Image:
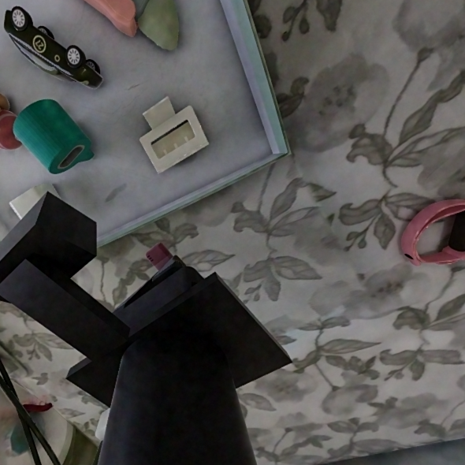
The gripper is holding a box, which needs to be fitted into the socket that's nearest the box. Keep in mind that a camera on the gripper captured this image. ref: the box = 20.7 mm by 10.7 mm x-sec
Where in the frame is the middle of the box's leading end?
(152, 247)
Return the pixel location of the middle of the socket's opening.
(71, 157)
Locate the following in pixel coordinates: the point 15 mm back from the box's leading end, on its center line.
(162, 259)
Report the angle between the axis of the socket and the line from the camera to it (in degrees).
70 degrees
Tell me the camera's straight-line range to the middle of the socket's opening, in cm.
19.0 cm
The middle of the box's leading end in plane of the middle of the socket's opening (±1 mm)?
no
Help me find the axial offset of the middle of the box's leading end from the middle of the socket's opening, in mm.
103 mm
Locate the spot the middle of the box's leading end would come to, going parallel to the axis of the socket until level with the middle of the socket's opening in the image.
(74, 161)
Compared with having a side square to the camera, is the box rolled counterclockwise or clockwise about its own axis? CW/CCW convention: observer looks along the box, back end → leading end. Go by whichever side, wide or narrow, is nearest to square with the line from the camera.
counterclockwise
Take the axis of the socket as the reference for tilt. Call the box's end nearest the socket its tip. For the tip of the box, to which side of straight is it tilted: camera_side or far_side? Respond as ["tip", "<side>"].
["tip", "far_side"]
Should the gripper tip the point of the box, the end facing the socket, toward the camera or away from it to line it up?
Toward the camera
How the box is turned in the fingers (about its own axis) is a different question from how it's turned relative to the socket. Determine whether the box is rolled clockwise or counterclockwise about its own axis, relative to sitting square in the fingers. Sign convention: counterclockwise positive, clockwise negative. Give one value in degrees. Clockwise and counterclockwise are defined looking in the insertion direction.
1
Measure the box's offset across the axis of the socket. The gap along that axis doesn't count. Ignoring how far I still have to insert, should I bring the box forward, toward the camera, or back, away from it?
I should bring it forward.
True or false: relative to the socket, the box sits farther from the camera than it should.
True
